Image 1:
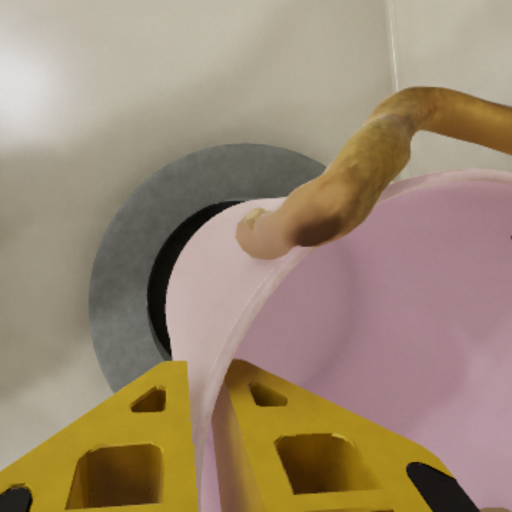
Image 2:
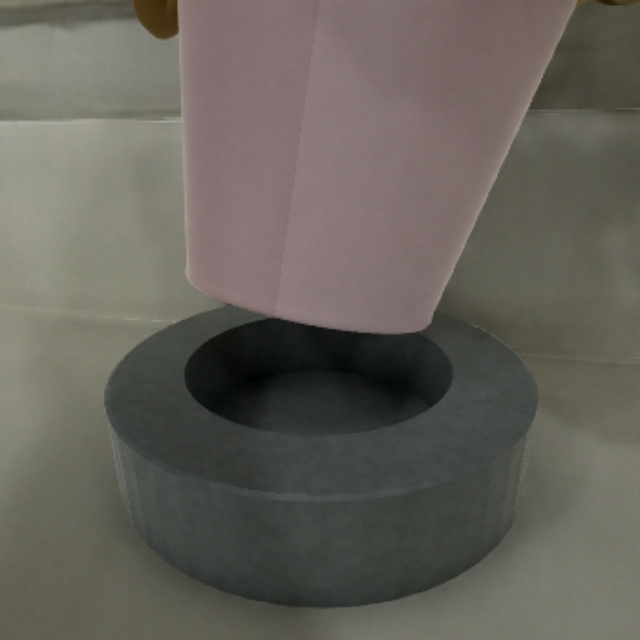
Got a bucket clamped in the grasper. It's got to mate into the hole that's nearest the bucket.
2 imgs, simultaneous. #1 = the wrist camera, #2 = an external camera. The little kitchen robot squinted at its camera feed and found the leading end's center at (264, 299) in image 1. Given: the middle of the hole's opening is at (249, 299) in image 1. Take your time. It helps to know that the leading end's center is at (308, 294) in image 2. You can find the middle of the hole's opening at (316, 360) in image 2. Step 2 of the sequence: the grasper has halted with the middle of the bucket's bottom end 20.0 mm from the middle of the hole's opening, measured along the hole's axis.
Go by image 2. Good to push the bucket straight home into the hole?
No. Swing the bucket's tail end 12° to the left and 8° nearer to the camera, pivoting on its leading end. Move the bucket 2.2 mm to the right and 2.4 mm nearer to the camera. Then guide it straight in.
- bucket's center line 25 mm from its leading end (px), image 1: (297, 323)
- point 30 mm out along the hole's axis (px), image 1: (266, 312)
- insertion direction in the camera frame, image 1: [-0.09, 0.11, 0.99]
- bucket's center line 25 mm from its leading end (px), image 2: (326, 206)
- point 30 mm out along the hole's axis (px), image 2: (315, 262)
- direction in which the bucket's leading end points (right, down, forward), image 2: [-0.19, 0.95, 0.26]
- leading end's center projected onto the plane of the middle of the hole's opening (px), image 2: (309, 357)
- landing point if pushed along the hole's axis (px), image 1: (253, 292)

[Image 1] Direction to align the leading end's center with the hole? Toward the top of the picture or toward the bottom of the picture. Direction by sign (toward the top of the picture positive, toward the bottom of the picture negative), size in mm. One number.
-2.8

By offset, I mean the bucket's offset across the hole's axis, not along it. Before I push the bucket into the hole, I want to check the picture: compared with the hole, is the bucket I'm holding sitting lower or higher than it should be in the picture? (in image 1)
higher
